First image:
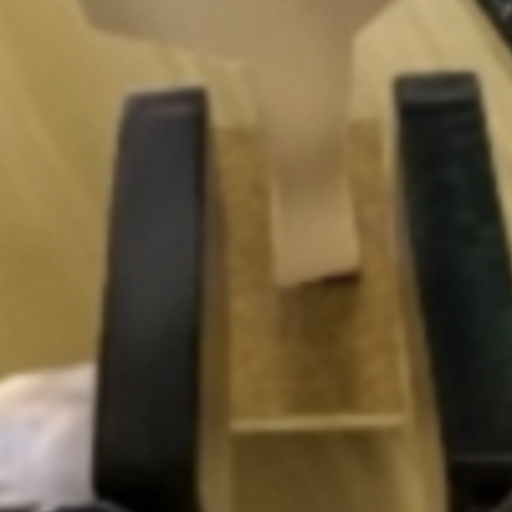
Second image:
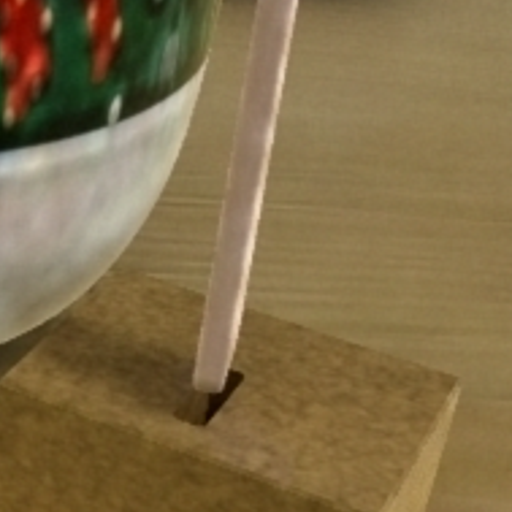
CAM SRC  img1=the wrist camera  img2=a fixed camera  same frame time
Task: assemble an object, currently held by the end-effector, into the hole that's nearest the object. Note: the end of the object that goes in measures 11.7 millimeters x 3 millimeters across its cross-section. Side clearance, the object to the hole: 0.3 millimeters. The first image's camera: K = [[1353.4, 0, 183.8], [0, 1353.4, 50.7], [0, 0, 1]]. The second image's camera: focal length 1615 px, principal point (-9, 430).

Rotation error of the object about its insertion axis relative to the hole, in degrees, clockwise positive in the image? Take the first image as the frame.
-13
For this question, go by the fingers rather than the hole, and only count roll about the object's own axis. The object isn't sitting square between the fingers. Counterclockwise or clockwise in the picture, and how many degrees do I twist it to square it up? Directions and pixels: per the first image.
Clockwise, 13°
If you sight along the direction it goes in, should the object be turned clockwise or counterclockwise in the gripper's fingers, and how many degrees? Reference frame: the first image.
Clockwise, 13 degrees
